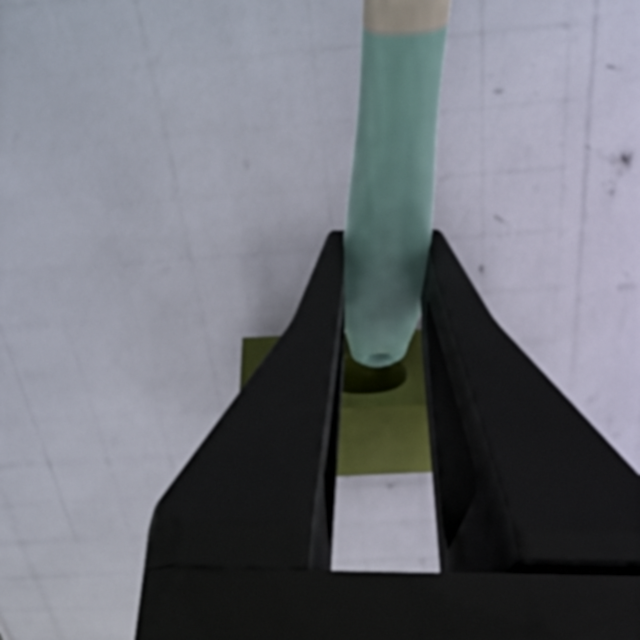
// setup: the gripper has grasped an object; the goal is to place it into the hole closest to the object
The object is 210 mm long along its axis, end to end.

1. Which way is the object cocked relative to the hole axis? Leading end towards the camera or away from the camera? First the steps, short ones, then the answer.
If it were straight, the object would be seen about 34° from end-on
It's seen about 25° from end-on
Its back end leans 34 - 25 = 9° towards the camera, so its leading end points away from the camera
Final answer: Away
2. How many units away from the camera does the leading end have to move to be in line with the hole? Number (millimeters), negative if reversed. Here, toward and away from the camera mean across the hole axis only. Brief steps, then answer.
Leading end at [377, 361], hole at [365, 374]
Gap along the axis ≈ 3.6 mm
Pushed straight in, it lands at [376, 368]
Its miss has a component of 6.6 px away from the camera
Scale that way ≈ 3.0 px/mm
Offset = 6.6 / 3.0 = 2.2 mm
Final answer: -2.2
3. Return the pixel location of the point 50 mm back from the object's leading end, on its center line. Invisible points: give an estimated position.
[385, 260]
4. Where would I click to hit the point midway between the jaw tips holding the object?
[383, 248]
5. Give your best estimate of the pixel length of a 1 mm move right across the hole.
3.6
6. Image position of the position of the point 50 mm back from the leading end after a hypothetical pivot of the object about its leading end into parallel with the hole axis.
[386, 230]
